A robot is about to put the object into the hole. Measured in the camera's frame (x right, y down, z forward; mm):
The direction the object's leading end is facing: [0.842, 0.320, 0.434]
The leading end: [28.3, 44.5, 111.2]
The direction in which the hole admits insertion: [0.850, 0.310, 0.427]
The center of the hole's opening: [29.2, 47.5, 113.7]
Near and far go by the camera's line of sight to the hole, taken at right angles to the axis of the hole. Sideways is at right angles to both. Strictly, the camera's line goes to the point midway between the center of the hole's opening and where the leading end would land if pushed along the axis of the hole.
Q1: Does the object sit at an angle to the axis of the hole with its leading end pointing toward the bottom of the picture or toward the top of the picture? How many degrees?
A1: 0.4 degrees down
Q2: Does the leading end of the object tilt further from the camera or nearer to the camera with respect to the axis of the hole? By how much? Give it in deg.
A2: 0.7 degrees further
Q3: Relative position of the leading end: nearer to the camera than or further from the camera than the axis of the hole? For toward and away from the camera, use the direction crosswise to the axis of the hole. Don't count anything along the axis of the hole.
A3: nearer
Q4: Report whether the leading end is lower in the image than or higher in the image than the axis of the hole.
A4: higher
